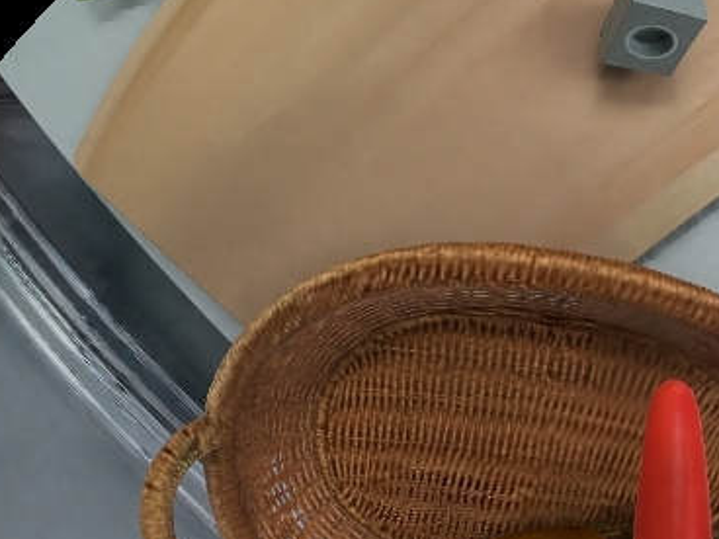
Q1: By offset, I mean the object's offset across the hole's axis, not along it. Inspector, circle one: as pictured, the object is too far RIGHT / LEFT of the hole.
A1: Left
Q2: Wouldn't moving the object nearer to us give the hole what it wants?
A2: Yes
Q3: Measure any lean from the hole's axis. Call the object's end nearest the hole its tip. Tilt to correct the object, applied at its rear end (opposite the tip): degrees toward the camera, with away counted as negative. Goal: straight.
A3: 9°
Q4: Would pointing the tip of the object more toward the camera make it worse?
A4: Yes
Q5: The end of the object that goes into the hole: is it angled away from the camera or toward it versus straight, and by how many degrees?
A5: Toward the camera, 9°
